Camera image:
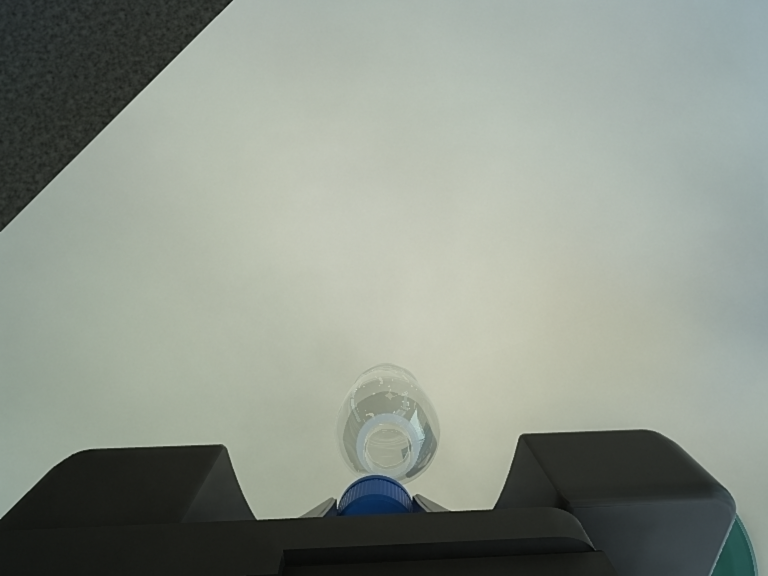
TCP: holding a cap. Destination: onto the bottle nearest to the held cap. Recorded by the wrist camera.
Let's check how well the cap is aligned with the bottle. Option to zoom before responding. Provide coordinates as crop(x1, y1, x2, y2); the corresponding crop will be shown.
crop(300, 396, 480, 576)
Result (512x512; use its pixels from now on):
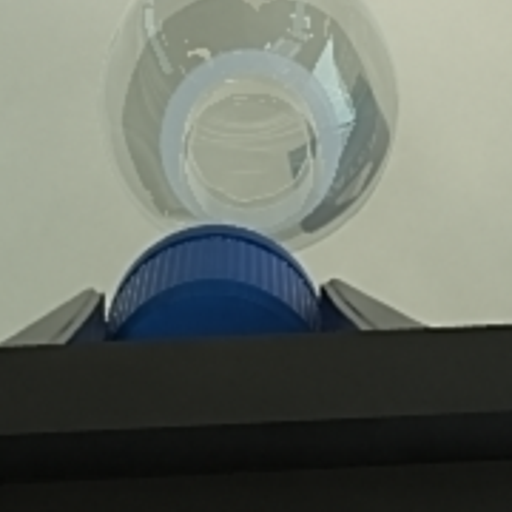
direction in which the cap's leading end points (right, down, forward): [-0.01, 0.03, 1.00]
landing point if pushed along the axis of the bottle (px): (218, 247)

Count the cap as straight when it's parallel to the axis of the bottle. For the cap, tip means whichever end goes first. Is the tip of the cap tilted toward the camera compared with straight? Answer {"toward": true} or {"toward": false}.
{"toward": true}

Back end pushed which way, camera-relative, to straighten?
Toward the camera.

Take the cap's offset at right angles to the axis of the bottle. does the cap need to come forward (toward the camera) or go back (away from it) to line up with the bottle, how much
forward, 12.7 mm

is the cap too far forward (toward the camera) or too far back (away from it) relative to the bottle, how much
too far back, 12.7 mm
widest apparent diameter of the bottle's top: 150 px
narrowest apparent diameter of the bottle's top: 142 px
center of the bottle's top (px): (251, 167)
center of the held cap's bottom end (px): (215, 334)
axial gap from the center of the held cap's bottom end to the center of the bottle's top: 28.0 mm
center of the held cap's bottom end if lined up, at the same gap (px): (254, 237)
